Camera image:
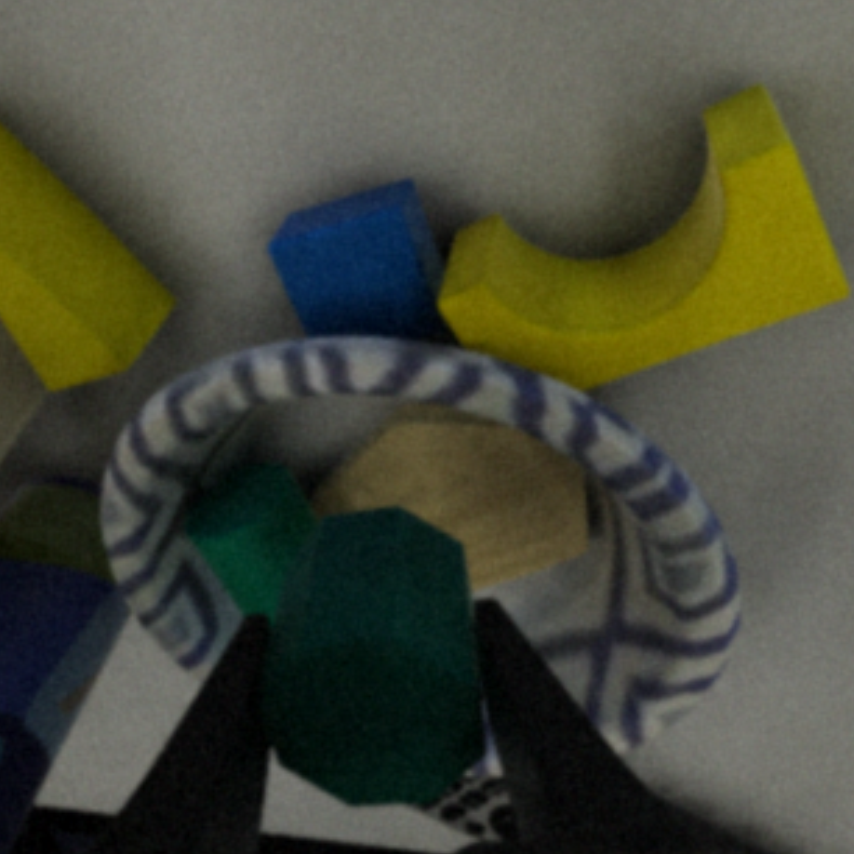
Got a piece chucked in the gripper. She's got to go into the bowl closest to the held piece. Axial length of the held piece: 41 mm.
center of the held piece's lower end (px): (379, 582)
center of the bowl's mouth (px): (386, 609)
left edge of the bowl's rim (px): (131, 543)
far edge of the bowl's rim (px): (355, 743)
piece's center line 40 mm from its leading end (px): (373, 730)
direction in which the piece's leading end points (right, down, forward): [0.09, -0.42, 0.90]
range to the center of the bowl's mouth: 20.1 cm
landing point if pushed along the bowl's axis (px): (386, 550)

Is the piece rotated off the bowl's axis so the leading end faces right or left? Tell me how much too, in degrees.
left, 7°

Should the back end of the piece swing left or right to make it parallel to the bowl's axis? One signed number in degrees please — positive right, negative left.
-7

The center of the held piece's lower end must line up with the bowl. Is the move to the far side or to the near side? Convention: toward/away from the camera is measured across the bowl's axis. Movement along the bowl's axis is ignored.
far side

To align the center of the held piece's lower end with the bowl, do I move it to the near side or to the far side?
far side

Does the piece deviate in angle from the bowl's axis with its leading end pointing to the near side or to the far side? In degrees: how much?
far side, 14°

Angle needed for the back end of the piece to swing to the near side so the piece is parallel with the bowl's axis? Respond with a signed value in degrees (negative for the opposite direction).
-14
